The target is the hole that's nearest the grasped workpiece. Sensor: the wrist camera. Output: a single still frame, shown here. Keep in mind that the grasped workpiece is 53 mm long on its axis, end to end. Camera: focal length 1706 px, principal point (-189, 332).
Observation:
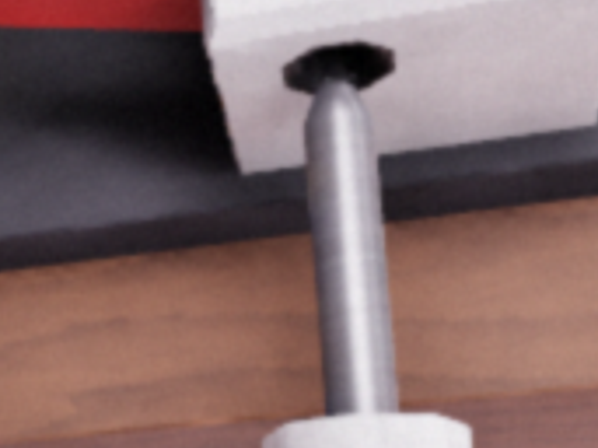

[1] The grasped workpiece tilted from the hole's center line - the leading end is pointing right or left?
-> right

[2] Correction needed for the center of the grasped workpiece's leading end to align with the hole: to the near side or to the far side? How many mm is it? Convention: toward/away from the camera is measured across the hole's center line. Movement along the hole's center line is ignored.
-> near side, 0.2 mm

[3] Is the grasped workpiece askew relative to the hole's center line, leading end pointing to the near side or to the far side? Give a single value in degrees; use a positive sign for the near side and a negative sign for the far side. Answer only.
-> 6

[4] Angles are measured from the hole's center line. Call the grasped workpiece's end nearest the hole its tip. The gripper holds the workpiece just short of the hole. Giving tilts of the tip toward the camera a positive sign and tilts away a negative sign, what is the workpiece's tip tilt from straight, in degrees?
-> +6°
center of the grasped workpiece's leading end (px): (334, 86)
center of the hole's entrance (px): (337, 68)
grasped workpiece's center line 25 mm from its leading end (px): (362, 415)
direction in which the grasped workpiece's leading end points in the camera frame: [0.00, -0.97, 0.24]
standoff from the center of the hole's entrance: 1.3 mm
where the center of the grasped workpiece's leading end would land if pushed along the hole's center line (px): (333, 70)
